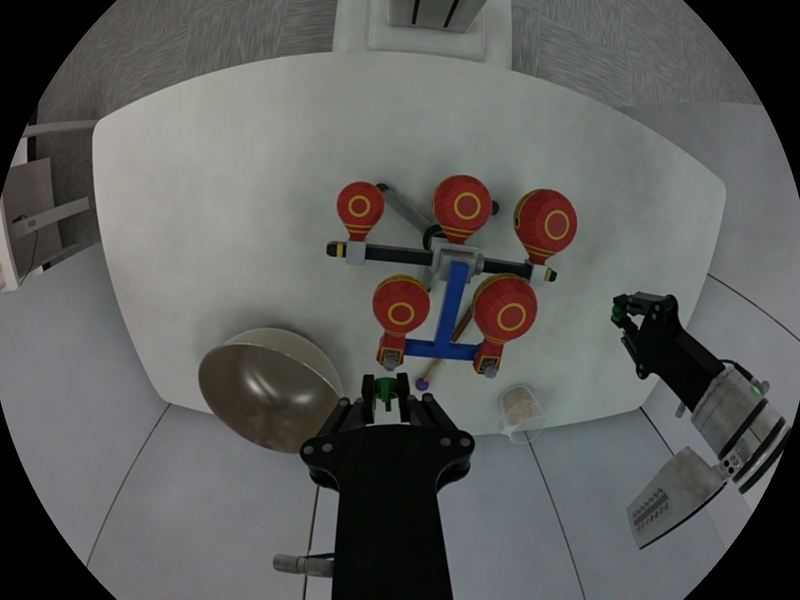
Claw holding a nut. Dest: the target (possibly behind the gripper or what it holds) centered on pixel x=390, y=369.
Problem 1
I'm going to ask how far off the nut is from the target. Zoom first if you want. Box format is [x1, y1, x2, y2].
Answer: [340, 330, 440, 430]
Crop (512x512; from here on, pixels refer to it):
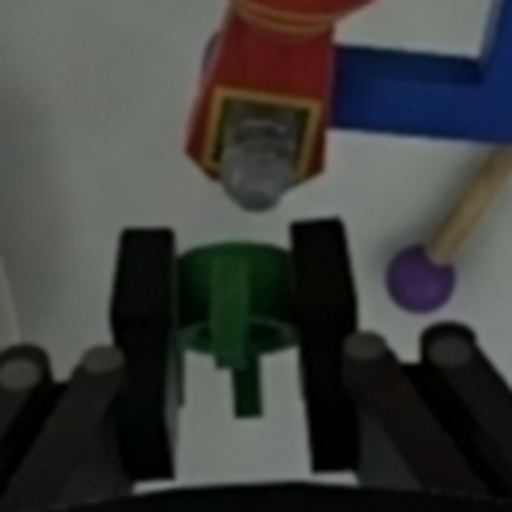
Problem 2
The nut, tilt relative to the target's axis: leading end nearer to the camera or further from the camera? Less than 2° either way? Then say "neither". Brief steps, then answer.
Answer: If it were straight, the nut would be seen about 43° from end-on
It's seen about 69° from end-on
Its back end leans 69 - 43 = 26° further from the camera, so its leading end points nearer to the camera
=> nearer
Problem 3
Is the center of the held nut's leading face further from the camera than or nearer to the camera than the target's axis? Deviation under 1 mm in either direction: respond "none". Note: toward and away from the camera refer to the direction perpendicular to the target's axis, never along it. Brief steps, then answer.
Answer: Leading end at [236, 263], target at [257, 201]
Gap along the axis ≈ 13.1 mm
Pushed straight on, it lands at [238, 200]
Its miss has a component of 0.1 px nearer to the camera
Scale that way ≈ 5.24 px/mm
Offset = 0.1 / 5.24 = 0.0 mm
=> none
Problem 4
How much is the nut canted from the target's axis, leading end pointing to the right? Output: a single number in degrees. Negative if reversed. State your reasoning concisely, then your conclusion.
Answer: Leading end at [236, 263]
10 mm back along its center line: [238, 332]
If it were straight, that would be at [236, 314]
The difference has a component of 2.6 px to the right
At about 7.59 px/mm, that's 2.6 / 7.59 = 0.3 mm
Its back end leans asin(0.3 / 10) = 2° that way, so its leading end points to the left
=> -2
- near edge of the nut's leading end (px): [237, 238]
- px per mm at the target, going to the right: 7.0
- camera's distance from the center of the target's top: 21.0 cm
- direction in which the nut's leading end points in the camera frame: [-0.04, -0.80, 0.60]
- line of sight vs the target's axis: 41°
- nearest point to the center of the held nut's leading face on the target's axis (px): [257, 263]
